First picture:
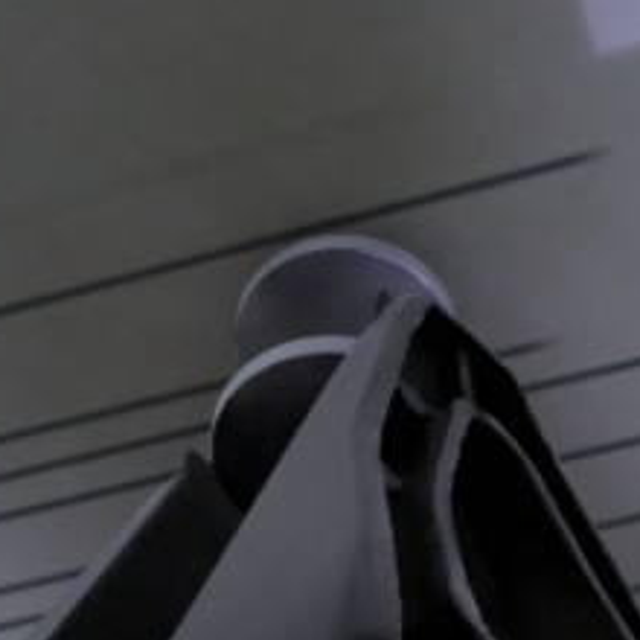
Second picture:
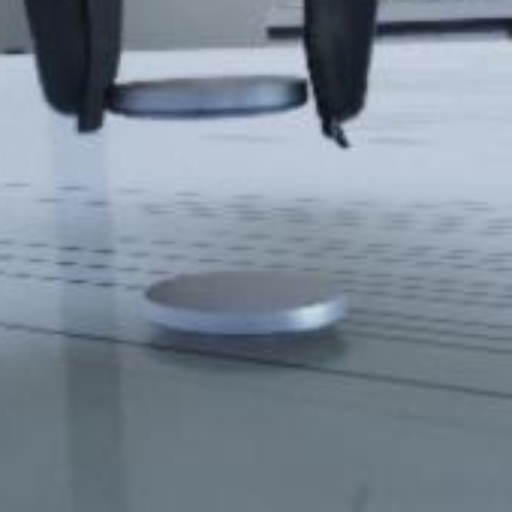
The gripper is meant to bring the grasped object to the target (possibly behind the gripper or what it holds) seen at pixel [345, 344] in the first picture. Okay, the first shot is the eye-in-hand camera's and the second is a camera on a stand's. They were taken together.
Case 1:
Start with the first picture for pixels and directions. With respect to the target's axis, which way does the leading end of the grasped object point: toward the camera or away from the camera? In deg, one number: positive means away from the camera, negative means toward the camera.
-1

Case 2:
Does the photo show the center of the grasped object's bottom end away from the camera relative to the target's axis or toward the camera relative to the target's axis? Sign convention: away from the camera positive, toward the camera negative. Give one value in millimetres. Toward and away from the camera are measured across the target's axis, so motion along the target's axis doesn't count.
-3.2
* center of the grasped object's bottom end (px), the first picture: (336, 431)
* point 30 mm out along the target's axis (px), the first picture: (326, 553)
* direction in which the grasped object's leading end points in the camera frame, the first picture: [0.03, -0.59, 0.81]
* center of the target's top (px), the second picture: (241, 289)
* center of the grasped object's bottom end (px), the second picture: (206, 113)
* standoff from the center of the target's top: 18.2 mm
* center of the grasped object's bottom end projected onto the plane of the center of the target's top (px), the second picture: (217, 294)
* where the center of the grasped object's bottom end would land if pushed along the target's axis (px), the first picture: (346, 313)
